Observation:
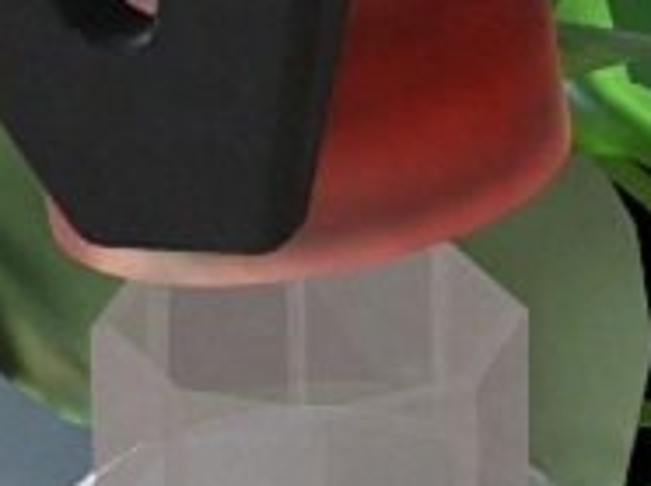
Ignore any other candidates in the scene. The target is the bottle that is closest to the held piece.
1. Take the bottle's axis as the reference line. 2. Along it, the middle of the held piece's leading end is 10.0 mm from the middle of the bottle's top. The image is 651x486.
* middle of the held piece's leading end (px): (310, 176)
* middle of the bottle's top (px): (310, 318)
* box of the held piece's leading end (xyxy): [52, 71, 570, 285]
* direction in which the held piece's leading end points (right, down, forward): [0.18, 0.90, 0.39]
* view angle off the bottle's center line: 63 degrees
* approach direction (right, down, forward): [0.02, 0.89, 0.46]
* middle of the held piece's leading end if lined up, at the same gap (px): (308, 174)
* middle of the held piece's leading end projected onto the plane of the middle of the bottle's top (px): (312, 320)
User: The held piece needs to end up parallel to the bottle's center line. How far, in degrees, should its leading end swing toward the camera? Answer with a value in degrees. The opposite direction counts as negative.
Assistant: -4
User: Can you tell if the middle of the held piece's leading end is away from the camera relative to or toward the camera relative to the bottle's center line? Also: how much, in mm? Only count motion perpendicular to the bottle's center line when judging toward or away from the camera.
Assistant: 0 mm
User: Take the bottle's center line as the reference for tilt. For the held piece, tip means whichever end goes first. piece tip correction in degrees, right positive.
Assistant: -9
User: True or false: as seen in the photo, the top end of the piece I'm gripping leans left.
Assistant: True
